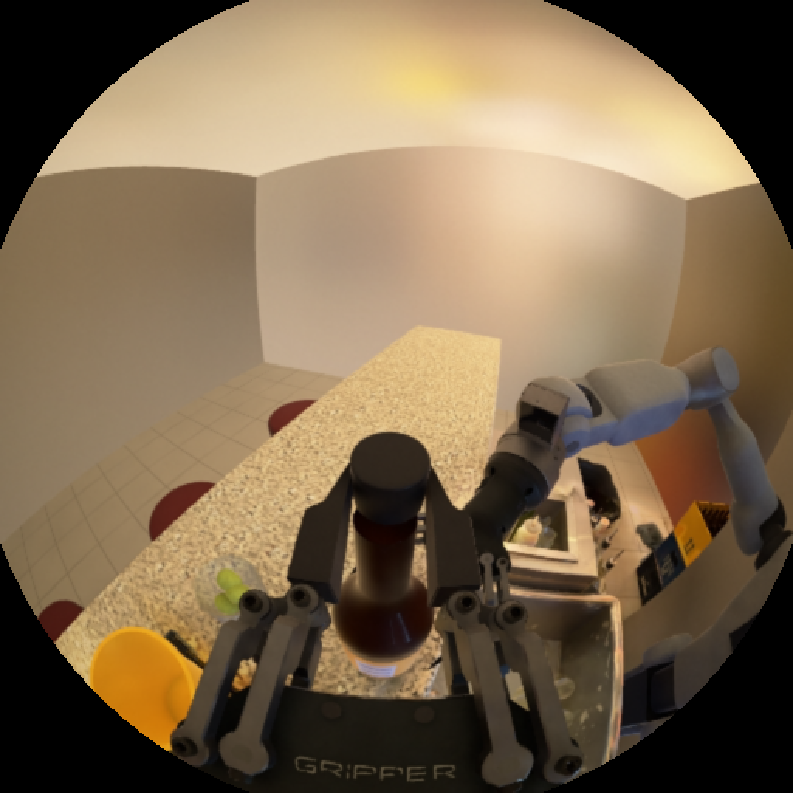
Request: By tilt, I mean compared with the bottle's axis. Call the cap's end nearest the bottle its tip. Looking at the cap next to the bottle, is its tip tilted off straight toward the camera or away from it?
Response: Its tip is tilted off away from the camera.
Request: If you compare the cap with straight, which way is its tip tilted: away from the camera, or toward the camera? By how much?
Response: Away from the camera, 7 degrees
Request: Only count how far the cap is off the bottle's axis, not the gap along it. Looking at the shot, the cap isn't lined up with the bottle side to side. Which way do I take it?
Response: Left
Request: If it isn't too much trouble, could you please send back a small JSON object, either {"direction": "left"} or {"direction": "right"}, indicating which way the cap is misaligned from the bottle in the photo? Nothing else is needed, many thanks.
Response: {"direction": "right"}
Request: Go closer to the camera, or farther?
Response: Closer.
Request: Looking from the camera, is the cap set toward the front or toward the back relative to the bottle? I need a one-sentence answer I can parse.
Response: It is set toward the back.
